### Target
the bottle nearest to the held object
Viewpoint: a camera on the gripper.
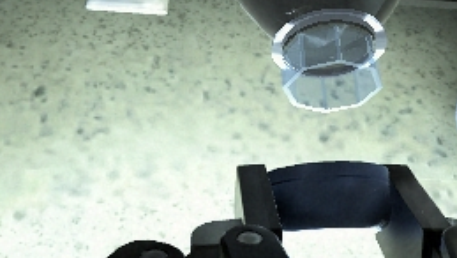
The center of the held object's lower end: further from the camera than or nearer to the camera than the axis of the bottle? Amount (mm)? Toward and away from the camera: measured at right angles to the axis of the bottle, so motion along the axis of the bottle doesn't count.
further, 1.8 mm

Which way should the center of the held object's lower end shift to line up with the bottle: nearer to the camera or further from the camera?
nearer
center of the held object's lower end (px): (323, 173)
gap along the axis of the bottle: 23.9 mm
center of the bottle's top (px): (332, 88)
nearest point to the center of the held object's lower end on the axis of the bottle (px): (340, 169)
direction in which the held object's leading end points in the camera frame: [-0.03, -0.96, 0.29]
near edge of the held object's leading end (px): (321, 161)
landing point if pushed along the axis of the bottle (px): (316, 93)

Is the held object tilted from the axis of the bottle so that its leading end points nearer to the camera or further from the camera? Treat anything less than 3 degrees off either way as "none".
nearer

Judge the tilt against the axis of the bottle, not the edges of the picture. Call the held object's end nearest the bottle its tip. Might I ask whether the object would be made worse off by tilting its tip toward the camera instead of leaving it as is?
Yes
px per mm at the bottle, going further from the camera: 1.9
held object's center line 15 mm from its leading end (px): (328, 233)
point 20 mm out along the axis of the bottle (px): (339, 155)
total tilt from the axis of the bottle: 13 degrees
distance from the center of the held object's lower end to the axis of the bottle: 4.7 mm
